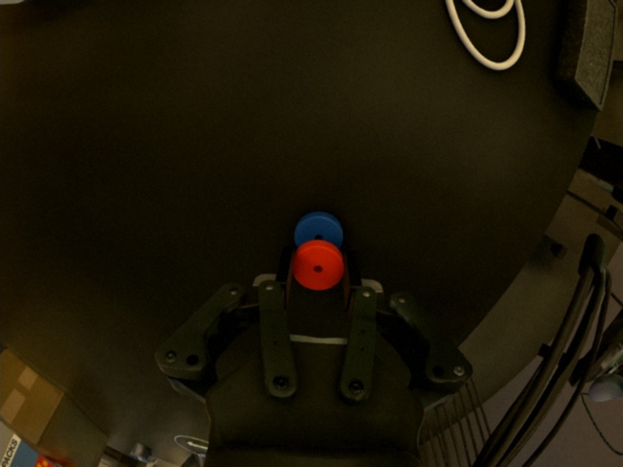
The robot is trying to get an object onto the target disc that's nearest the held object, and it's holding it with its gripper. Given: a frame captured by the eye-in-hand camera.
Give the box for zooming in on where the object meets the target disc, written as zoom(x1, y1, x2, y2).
zoom(290, 200, 390, 300)
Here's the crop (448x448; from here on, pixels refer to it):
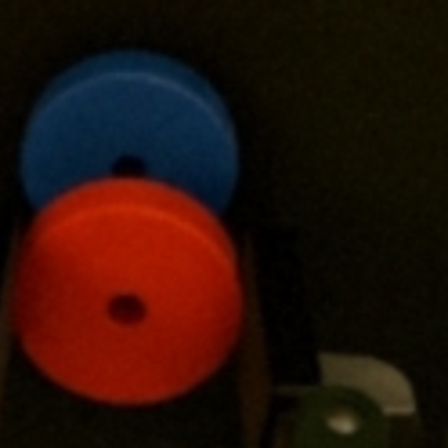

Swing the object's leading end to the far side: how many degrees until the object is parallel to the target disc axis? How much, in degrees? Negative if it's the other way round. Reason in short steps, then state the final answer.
If it were straight, the object would be seen about 34° from end-on
It's seen about 32° from end-on
Its tail end leans 34 - 32 = 2° to the near side, so its leading end points to the far side
Answer: -2

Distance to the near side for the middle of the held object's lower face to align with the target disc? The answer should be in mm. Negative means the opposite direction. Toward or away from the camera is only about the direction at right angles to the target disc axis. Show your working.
Leading end at (127, 276), target disc at (129, 172)
Gap along the axis ≈ 15.4 mm
Pushed straight on, it lands at (128, 224)
Its miss has a component of 52.3 px to the far side
Scale that way ≈ 5.32 px/mm
Offset = 52.3 / 5.32 = 9.8 mm
Answer: 9.8

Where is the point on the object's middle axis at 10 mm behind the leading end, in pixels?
(126, 313)

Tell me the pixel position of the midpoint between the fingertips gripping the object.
(128, 270)

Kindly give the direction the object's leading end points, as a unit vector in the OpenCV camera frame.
[0.03, -0.44, 0.90]

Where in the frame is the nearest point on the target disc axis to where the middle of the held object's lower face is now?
(128, 222)
